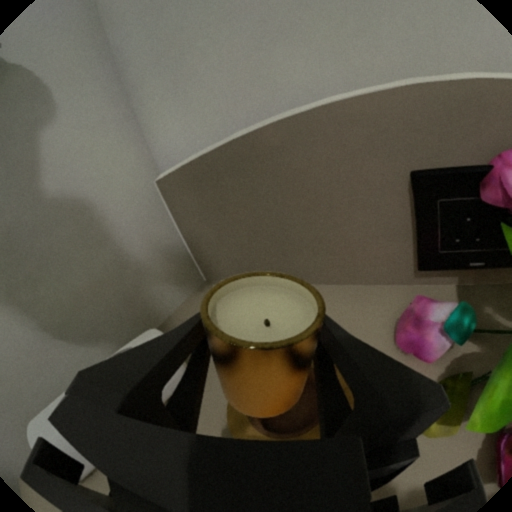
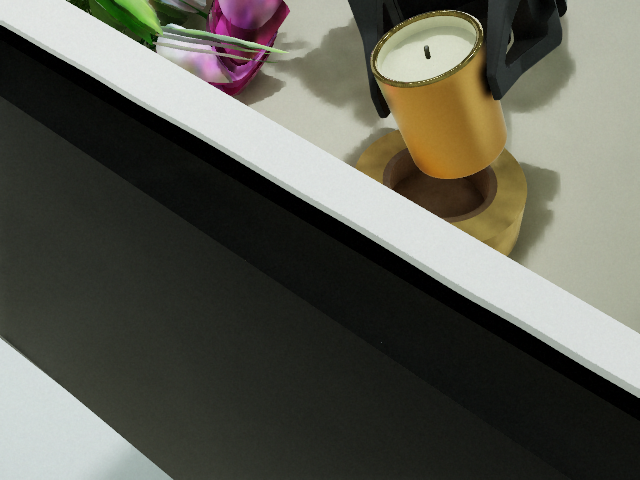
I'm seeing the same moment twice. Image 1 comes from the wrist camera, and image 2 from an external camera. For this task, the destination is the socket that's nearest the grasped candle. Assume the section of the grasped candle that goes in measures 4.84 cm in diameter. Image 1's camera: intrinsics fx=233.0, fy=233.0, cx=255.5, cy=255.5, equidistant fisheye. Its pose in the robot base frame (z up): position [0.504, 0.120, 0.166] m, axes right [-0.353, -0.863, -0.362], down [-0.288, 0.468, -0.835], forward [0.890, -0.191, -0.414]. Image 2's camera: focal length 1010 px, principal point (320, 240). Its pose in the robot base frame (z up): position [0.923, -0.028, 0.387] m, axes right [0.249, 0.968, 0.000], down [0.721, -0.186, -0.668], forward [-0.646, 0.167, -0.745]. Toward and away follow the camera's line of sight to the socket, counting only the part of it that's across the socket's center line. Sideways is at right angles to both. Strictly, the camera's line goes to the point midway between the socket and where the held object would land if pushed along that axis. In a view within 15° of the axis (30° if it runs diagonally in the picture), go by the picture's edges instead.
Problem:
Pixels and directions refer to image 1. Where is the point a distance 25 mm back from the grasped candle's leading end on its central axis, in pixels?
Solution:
(262, 358)

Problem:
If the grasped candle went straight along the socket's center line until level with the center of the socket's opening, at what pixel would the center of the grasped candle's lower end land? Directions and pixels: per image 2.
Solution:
(455, 182)

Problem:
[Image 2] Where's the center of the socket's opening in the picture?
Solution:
(439, 180)

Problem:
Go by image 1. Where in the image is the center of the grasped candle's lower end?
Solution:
(262, 384)

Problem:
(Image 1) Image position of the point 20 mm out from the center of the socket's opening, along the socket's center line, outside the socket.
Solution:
(277, 385)

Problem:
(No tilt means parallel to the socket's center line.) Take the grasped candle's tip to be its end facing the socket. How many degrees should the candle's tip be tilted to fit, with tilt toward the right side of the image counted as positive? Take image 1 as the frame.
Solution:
19°

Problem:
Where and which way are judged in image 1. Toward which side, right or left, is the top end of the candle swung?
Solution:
right

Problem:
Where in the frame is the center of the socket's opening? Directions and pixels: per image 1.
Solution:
(286, 398)

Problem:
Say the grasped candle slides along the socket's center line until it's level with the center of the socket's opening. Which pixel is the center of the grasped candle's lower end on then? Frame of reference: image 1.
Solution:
(275, 401)

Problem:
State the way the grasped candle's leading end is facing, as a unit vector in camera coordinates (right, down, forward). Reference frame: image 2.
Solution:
[0.35, 0.65, 0.68]

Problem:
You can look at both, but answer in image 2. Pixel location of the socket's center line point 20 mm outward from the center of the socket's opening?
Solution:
(443, 152)

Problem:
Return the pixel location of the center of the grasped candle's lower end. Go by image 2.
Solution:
(460, 146)

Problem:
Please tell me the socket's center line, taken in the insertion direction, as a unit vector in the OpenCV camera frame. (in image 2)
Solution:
[0.00, 0.67, 0.74]

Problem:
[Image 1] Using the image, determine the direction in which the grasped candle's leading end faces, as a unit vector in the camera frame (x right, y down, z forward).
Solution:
[0.02, 0.90, 0.43]

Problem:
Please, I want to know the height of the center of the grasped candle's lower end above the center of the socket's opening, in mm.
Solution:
24.5

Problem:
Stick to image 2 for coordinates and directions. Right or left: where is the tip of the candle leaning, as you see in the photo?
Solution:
right

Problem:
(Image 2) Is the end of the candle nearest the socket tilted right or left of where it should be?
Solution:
right
